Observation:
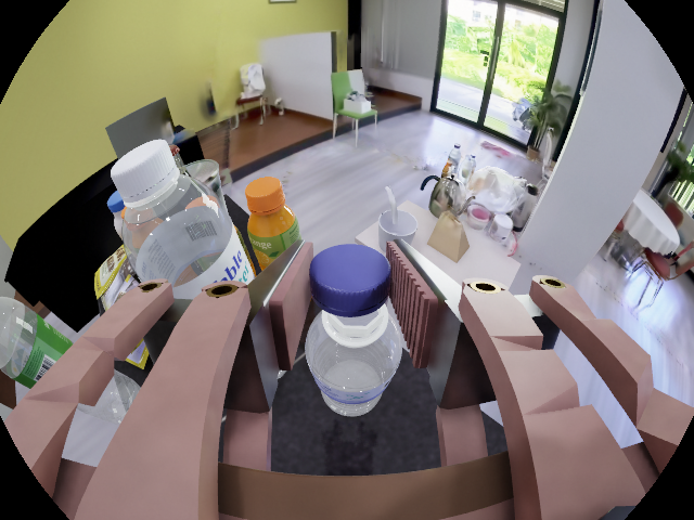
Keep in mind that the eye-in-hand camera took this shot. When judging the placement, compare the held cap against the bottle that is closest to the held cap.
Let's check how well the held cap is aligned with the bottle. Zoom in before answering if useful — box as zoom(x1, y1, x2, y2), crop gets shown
zoom(290, 230, 420, 360)
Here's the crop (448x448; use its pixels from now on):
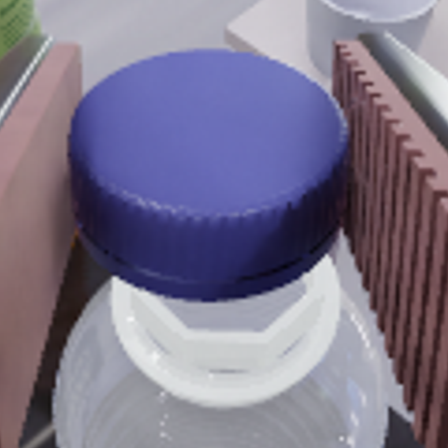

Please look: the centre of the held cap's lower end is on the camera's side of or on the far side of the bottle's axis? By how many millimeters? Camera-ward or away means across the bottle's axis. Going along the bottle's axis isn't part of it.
0 mm

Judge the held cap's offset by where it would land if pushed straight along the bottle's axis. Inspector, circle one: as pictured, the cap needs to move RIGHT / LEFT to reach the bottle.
Right

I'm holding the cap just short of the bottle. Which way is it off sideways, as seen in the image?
Left.

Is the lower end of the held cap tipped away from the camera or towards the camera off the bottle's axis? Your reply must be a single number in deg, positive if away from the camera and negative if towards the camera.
-14

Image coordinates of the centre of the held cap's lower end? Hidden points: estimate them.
(208, 201)

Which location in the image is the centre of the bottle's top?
(227, 255)

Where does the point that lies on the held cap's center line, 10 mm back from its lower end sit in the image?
(208, 132)

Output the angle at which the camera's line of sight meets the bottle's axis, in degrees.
31

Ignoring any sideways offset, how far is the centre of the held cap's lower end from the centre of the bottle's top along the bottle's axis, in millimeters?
12 mm

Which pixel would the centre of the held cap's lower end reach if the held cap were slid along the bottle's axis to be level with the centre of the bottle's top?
(207, 253)

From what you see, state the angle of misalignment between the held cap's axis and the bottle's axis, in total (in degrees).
14
